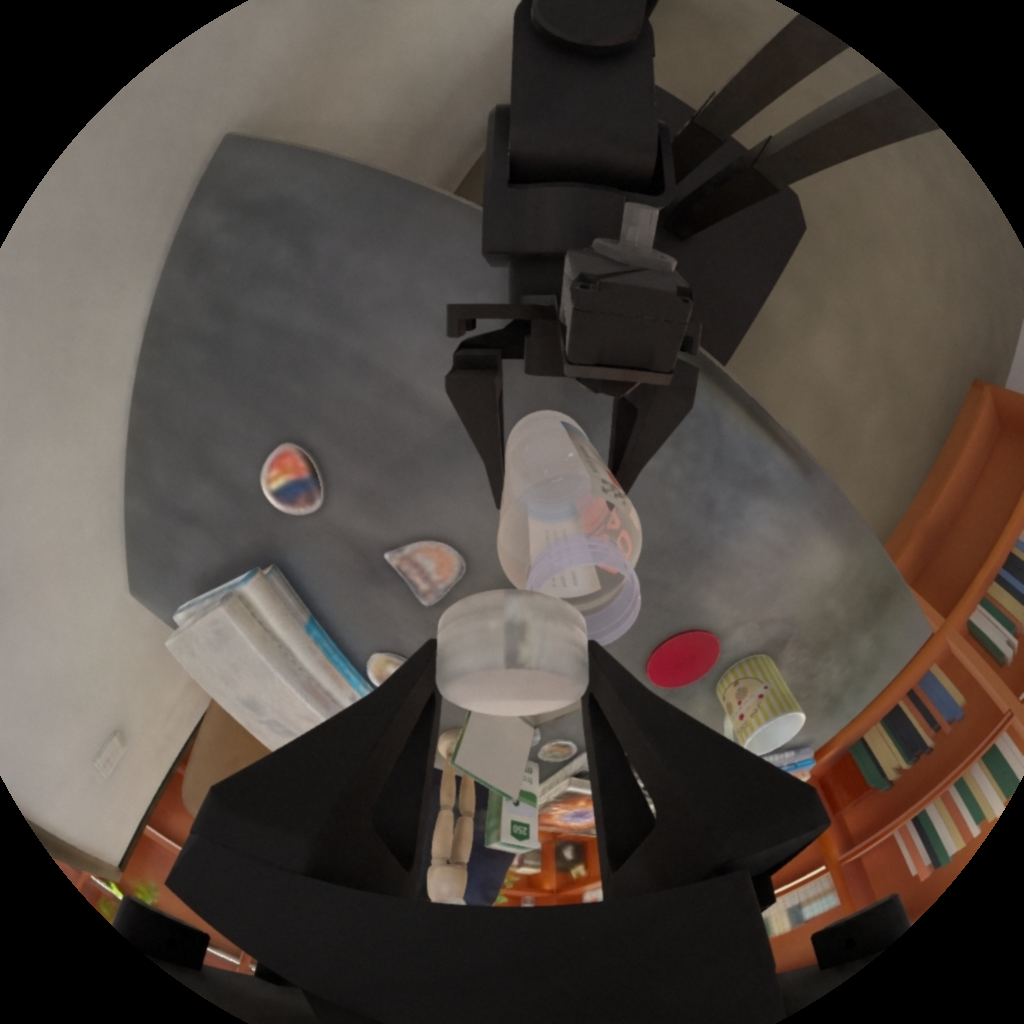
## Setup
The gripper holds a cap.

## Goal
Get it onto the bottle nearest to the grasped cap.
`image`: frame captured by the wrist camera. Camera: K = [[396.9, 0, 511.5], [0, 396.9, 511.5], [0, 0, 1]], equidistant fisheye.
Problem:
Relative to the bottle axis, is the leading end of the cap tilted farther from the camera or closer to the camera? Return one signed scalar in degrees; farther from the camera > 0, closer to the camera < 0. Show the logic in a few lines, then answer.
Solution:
Leading end at (512, 629)
20 mm back along its center line: (512, 694)
If it were straight, that would be at (511, 681)
The difference has a component of 16.0 px farther from the camera
At about 2.53 px/mm, that's 16.0 / 2.53 = 6.3 mm
Its back end leans asin(6.3 / 20) = 18° that way, so its leading end points closer to the camera
So: -18
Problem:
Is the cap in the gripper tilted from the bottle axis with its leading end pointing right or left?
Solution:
right
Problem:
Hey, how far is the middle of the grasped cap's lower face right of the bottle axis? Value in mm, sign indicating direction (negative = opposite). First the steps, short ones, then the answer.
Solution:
Leading end at (512, 629), bottle at (586, 610)
Gap along the axis ≈ 8.0 mm
Pushed straight on, it lands at (512, 612)
Its miss has a component of 73.3 px left
Scale that way ≈ 3.31 px/mm
Offset = 73.3 / 3.31 = 22.1 mm
So: -22.1
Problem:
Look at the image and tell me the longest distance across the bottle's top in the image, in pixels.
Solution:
114 px
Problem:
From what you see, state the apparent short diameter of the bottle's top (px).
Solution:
87 px
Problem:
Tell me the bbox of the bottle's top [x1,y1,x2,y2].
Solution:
[529, 562, 641, 651]
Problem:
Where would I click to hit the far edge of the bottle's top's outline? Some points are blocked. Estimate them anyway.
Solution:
(587, 651)
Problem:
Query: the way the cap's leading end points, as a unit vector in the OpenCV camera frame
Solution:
[0.00, -0.68, 0.74]
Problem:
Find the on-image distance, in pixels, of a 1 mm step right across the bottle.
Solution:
3.3
